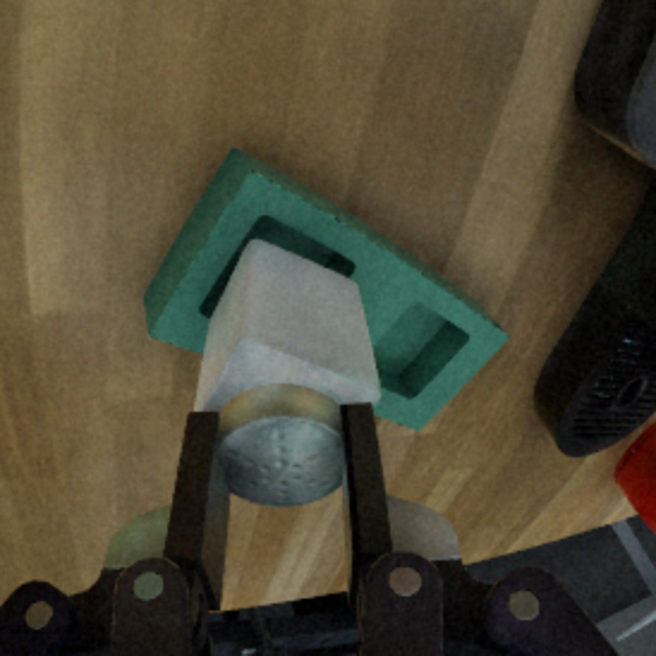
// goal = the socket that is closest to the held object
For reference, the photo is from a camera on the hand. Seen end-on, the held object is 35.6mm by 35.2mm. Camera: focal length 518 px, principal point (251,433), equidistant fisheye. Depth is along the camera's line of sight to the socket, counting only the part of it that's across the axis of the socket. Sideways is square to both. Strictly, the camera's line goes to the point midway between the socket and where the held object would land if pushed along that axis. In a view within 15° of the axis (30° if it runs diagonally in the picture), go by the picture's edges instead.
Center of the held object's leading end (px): (281,302)
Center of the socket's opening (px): (278,287)
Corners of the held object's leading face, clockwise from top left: (251,233), (360,281), (306,362), (207,324)
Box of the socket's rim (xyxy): [195, 211, 359, 350]
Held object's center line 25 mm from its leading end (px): (281,352)
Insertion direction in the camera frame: [-0.23, -0.72, 0.65]
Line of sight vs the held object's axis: 32°
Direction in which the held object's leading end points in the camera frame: [0.04, -0.73, 0.68]
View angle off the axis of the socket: 36°
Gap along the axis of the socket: 6.0 mm
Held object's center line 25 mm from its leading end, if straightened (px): (306,352)
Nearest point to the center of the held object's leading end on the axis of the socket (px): (284,297)
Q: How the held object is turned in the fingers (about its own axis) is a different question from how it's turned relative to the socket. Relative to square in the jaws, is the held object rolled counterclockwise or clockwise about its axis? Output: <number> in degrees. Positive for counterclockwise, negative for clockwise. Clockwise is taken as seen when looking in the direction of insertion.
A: -31
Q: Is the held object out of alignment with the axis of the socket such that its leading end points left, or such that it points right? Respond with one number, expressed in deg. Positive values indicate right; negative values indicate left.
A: 14
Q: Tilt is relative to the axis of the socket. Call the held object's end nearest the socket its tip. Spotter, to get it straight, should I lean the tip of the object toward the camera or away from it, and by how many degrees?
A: Toward the camera, 8°
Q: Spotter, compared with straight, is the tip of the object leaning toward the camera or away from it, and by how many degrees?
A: Away from the camera, 8°
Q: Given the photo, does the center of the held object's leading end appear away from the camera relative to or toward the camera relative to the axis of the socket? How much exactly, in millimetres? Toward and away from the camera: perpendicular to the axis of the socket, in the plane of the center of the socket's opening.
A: 1.3 mm away
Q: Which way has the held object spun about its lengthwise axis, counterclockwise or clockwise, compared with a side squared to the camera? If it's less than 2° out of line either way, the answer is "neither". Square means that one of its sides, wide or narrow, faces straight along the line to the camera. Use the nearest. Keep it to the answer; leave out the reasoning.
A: Clockwise
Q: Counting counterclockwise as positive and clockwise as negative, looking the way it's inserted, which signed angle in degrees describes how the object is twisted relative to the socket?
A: 9°
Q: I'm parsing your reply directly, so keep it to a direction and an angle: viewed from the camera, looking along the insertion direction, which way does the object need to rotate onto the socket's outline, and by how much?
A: clockwise 9°
